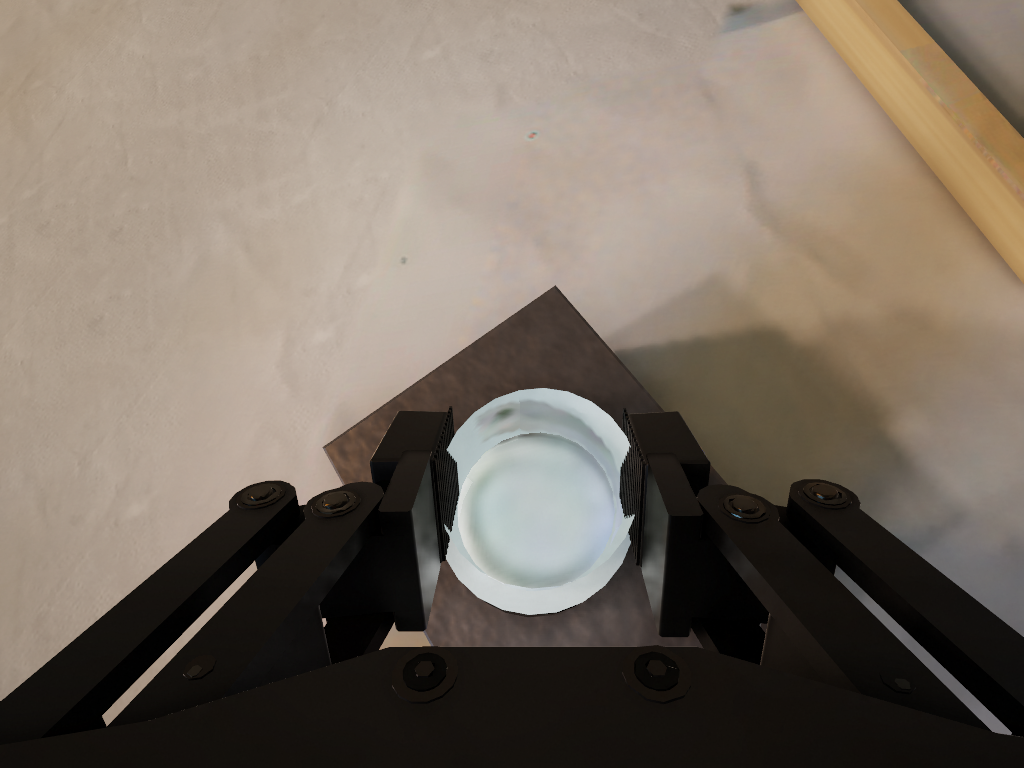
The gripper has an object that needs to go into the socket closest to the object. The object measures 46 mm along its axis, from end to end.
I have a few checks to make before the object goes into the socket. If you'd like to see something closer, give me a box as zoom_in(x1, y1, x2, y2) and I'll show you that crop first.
zoom_in(340, 350, 700, 710)
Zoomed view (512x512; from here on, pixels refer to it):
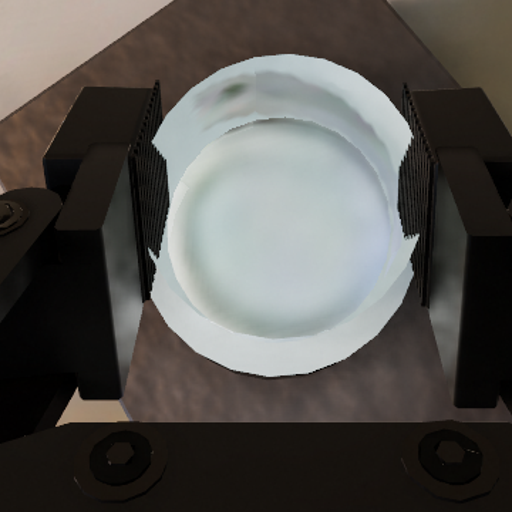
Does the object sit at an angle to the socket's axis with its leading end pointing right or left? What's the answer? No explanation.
Left
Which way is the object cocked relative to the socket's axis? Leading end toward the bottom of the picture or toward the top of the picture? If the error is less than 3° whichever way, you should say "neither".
neither
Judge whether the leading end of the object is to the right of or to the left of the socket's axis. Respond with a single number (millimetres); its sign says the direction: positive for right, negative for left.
0.3
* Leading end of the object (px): (276, 244)
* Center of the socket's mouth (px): (276, 246)
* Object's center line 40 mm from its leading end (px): (277, 202)
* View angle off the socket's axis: 10.2°
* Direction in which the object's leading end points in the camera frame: [0.04, 0.34, 0.94]
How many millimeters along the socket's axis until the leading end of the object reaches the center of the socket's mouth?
Hard to tell when looking along the axis: roughly 0 to 13 mm. A look from the side would help.
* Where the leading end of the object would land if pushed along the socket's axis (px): (278, 246)
